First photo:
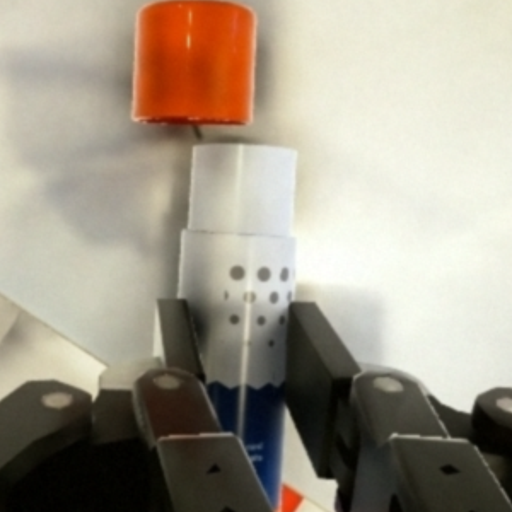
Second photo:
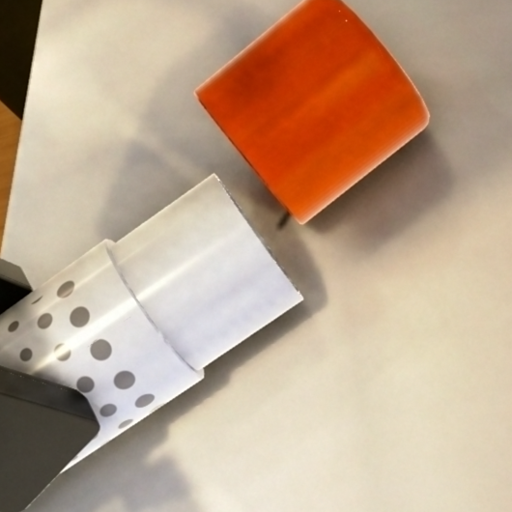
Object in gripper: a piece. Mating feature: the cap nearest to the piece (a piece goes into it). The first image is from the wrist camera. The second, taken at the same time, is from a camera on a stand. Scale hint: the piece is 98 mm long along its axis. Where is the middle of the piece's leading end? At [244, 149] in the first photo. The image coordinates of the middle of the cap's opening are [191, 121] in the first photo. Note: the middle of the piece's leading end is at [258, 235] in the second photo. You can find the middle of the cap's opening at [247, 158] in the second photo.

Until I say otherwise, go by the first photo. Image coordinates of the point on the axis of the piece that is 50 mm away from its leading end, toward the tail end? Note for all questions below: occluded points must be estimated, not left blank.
[231, 365]
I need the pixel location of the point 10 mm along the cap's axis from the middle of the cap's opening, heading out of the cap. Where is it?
[189, 166]
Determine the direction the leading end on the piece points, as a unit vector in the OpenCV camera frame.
[0.06, -1.00, -0.03]
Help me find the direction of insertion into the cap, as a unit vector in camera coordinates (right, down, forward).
[0.04, -0.99, -0.10]
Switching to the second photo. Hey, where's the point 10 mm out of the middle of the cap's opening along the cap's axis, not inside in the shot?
[196, 198]
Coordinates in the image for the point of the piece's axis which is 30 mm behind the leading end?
[99, 346]
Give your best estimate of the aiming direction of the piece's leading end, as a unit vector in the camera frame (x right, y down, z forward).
[0.79, -0.56, -0.24]
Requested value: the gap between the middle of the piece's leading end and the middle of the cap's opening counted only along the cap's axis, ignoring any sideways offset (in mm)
5.7 mm
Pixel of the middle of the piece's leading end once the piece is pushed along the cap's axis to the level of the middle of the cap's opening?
[289, 212]
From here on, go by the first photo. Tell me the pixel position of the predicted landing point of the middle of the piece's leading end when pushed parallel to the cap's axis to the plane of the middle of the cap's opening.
[245, 124]
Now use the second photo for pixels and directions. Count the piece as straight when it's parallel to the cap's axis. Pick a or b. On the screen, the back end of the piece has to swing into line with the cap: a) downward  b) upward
a
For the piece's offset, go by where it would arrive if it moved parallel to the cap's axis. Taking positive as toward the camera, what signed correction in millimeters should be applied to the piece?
-7.1 mm
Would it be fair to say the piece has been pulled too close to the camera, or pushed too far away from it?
pulled
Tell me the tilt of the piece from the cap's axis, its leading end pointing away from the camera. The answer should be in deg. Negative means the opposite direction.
2
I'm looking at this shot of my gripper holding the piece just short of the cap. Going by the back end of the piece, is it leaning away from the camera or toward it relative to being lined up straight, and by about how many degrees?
Toward the camera, 2°
